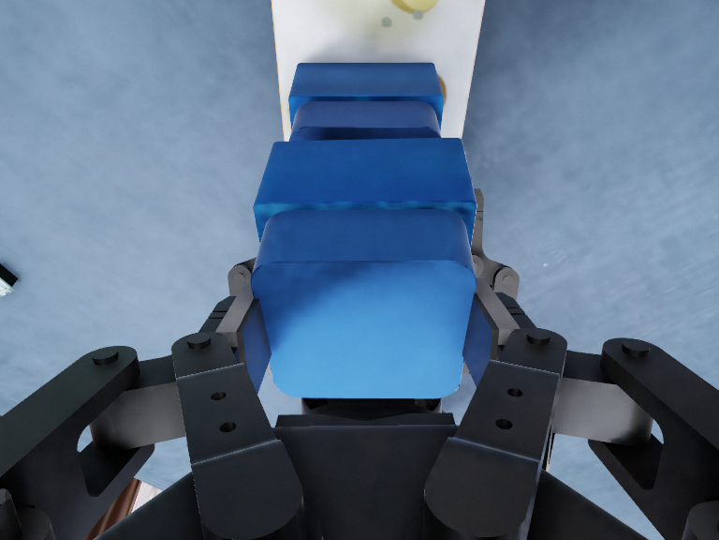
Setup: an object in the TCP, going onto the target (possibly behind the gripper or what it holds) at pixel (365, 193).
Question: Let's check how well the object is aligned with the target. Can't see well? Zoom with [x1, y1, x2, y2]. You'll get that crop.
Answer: [160, 60, 560, 460]
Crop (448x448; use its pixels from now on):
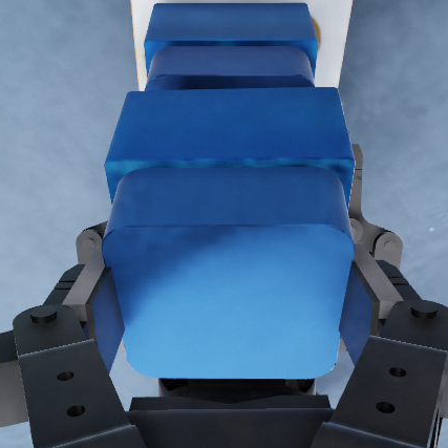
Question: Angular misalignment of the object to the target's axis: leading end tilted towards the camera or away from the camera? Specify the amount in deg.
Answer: 0 degrees
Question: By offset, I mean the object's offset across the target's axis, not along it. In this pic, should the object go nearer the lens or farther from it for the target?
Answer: Farther
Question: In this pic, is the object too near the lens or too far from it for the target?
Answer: Too near
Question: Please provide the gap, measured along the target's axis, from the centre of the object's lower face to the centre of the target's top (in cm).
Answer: 2.1 cm
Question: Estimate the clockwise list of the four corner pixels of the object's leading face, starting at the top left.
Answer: (125, 90), (339, 86), (321, 246), (150, 246)
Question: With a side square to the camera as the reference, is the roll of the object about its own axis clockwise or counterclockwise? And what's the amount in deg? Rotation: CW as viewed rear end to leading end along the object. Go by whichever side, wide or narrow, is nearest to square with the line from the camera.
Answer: Counterclockwise, 3 degrees
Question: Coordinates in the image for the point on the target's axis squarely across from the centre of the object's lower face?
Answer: (229, 183)
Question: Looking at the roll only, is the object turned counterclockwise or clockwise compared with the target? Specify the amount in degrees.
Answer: Counterclockwise, 1 degree
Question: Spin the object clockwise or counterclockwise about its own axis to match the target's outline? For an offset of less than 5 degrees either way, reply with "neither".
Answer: neither
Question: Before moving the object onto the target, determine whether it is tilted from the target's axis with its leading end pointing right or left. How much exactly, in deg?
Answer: Right, 1 degree
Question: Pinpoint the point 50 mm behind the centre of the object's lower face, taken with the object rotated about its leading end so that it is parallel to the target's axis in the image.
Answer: (234, 284)
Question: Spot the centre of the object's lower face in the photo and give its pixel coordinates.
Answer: (233, 176)
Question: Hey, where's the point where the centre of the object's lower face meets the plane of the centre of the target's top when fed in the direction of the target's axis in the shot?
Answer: (233, 142)
